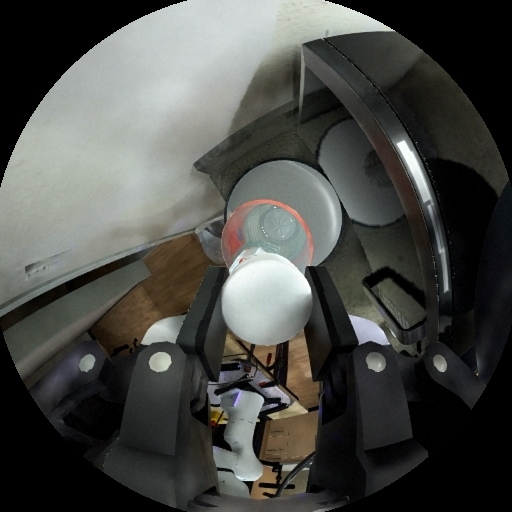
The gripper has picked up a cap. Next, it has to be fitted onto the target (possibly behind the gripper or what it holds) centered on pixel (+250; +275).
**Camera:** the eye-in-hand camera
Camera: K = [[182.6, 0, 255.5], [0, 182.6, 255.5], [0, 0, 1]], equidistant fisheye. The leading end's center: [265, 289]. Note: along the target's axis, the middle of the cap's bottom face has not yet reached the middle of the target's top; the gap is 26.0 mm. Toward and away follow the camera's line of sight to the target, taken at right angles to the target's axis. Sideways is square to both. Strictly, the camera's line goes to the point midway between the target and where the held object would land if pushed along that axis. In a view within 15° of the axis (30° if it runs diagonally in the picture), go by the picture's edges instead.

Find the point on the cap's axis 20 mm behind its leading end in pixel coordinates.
[266, 306]

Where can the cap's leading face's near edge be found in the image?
[279, 255]

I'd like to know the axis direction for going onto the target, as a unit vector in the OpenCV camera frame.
[0.17, -0.26, 0.95]

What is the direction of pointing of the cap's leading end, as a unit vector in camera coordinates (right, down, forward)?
[0.04, -0.09, 0.99]

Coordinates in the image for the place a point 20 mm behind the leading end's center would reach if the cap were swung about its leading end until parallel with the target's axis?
[257, 316]

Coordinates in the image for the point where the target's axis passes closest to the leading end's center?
[238, 297]

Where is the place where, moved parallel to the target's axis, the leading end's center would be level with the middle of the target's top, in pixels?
[271, 269]

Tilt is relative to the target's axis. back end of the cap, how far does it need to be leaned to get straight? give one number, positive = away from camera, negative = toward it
+12°

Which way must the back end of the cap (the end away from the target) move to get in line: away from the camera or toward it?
Away from the camera

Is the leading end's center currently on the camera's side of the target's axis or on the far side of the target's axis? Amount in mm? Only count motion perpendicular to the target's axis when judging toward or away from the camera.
Camera's side, 8.7 mm

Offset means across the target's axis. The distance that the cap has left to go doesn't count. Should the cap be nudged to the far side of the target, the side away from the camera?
Yes

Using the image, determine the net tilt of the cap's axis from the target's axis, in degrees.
13°
